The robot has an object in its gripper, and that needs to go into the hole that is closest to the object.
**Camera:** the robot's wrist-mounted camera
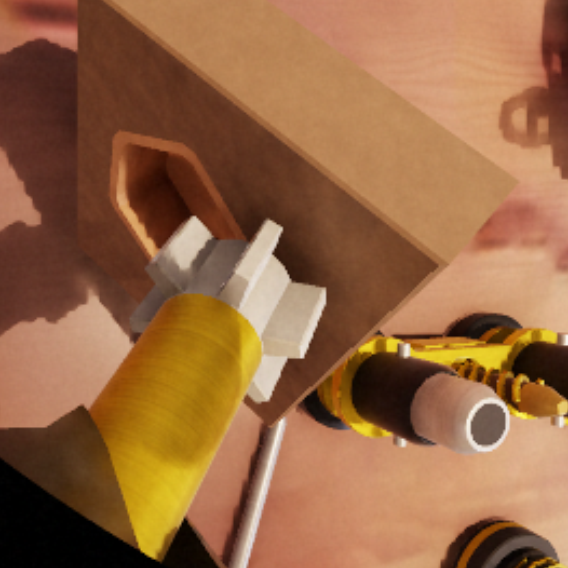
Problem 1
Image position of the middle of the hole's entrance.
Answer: [171, 220]

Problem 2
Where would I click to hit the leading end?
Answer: [242, 282]

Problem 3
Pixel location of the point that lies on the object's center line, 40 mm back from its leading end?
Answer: [151, 434]

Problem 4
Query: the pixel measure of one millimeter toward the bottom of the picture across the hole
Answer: 4.3

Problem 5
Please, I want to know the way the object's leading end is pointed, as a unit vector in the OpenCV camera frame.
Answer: [0.42, -0.62, 0.66]

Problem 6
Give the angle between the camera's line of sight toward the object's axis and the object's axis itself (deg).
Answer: 42°

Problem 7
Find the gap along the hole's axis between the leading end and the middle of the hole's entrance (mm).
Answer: 7.6 mm

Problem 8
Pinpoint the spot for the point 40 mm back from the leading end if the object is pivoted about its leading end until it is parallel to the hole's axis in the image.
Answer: [92, 413]

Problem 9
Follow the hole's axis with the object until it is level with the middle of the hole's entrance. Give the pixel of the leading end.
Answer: [265, 262]

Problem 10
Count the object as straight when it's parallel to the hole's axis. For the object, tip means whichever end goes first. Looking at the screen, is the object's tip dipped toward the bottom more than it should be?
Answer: No

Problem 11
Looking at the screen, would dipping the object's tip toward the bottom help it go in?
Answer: Yes

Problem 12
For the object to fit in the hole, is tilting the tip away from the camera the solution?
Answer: No

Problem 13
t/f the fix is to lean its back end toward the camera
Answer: false

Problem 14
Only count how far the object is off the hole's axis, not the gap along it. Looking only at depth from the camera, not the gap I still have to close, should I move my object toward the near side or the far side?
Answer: Toward the far side.

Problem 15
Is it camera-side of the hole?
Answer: Yes.

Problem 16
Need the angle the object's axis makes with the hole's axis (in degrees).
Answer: 19°
